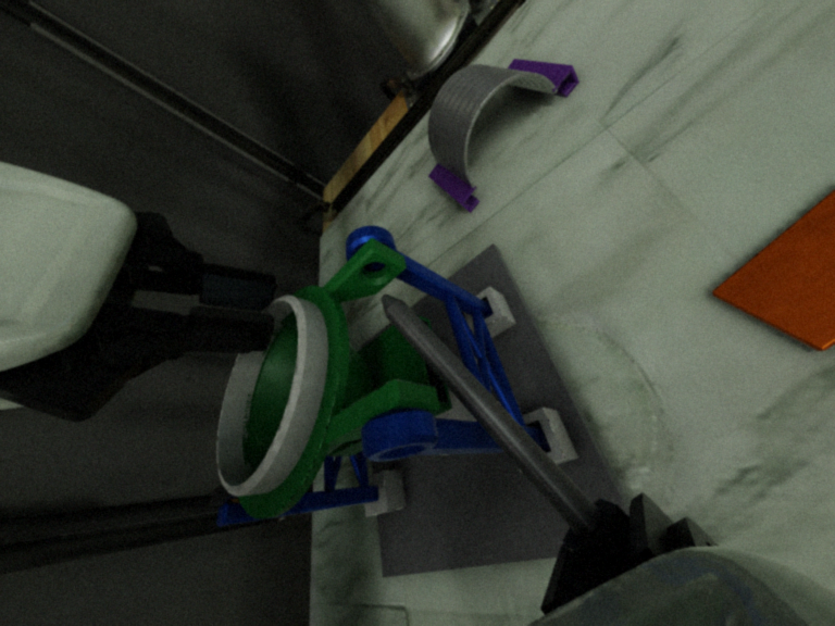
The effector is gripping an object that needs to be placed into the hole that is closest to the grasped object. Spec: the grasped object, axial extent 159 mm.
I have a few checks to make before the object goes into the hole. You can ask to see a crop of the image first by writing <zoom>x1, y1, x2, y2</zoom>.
<zoom>330, 230, 450, 350</zoom>
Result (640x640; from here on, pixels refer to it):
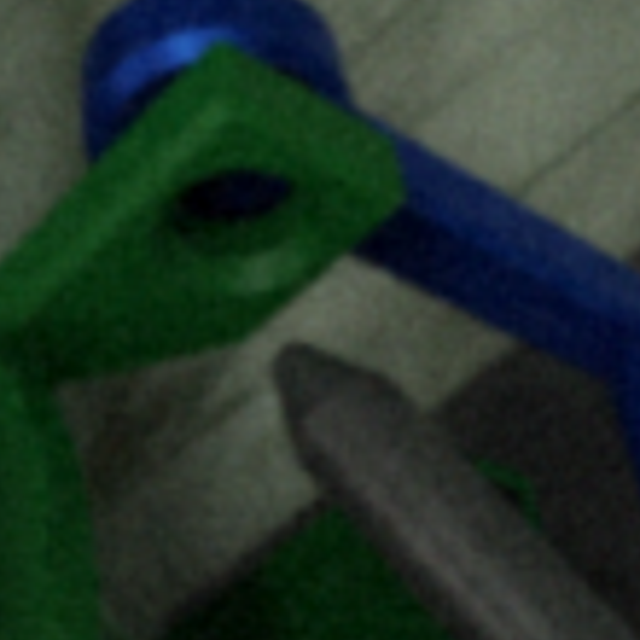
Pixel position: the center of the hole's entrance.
[241, 232]
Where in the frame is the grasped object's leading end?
[286, 355]
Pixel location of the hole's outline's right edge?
[323, 220]
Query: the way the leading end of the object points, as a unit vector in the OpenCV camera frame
[-0.64, -0.68, 0.37]
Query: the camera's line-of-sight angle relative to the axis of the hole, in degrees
47
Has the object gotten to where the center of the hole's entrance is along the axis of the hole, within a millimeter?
No
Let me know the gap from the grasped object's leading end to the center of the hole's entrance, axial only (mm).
12.1
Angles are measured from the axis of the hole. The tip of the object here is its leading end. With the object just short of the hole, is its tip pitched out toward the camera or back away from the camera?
Out toward the camera
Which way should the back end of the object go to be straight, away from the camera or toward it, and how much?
Toward the camera, 5 degrees.
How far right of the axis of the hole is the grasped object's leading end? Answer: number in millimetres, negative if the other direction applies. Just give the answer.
+2.4
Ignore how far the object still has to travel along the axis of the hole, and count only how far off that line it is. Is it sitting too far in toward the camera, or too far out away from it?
Too far out away from it
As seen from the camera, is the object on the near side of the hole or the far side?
far
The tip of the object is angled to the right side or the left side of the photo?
It is angled to the left side.
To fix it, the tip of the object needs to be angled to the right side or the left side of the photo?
It needs to be angled to the right side.
